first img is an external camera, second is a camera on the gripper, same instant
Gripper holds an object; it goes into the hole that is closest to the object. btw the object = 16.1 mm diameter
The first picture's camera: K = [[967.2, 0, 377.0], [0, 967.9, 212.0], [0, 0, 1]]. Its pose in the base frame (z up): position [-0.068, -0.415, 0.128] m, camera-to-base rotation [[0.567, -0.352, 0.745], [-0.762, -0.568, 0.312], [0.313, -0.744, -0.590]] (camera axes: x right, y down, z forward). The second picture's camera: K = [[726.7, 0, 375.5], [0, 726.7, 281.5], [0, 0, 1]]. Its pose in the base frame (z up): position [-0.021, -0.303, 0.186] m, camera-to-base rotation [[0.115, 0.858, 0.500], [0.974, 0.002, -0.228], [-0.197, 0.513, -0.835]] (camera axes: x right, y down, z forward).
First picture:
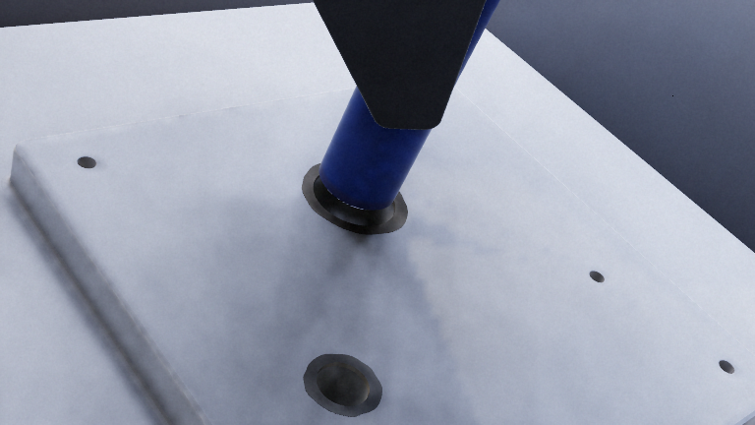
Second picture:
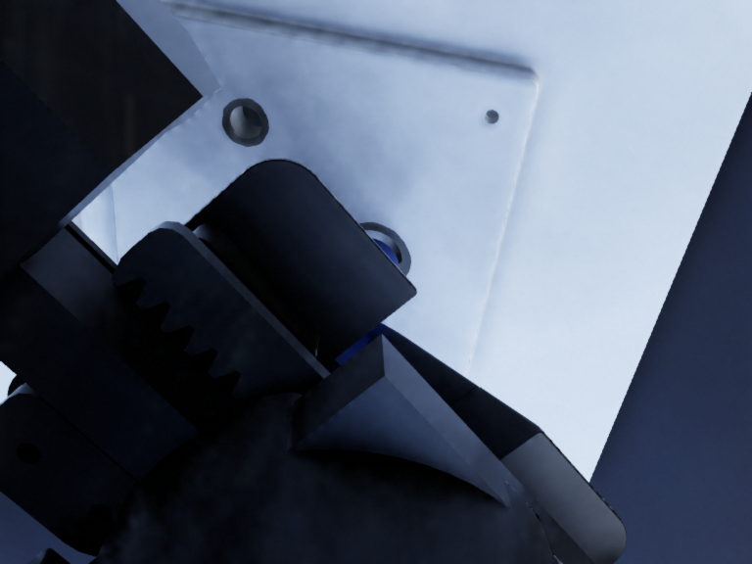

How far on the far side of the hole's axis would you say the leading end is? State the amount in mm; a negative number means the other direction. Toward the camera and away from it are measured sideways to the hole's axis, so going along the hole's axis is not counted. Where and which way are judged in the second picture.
-0.5
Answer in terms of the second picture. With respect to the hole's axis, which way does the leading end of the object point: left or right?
Right
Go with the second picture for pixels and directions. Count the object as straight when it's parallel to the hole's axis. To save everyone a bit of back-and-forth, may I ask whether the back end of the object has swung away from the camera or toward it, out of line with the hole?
Away
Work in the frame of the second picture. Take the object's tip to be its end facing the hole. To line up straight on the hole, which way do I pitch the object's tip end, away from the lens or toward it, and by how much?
Away from the lens, 3°
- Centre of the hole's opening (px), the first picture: (354, 196)
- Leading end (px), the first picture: (356, 183)
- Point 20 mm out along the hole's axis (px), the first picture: (386, 115)
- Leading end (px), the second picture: (370, 262)
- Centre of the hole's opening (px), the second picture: (371, 257)
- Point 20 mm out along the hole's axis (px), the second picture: (355, 296)
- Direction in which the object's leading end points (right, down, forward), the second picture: [0.25, -0.53, 0.81]
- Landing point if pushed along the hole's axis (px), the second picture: (373, 256)
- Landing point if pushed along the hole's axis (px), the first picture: (351, 196)
